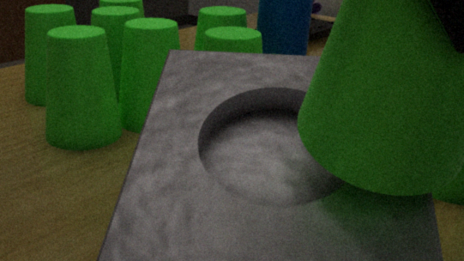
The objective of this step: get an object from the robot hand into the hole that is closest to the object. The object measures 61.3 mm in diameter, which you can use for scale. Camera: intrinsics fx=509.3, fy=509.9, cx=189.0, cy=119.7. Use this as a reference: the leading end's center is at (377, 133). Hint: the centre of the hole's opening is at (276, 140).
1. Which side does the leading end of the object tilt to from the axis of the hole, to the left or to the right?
Left
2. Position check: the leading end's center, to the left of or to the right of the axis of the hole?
Right
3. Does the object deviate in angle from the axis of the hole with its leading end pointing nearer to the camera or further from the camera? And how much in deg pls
Nearer, 5°
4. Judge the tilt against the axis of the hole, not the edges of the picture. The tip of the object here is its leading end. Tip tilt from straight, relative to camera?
5° toward the camera.
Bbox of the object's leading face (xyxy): [297, 83, 463, 195]
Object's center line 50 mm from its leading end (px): (421, 19)
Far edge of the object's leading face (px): (379, 85)
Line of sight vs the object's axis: 50°
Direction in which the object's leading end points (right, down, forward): [-0.03, 0.74, 0.68]
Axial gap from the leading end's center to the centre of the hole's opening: 10 mm
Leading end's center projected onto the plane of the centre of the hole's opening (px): (373, 149)
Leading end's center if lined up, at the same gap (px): (277, 124)
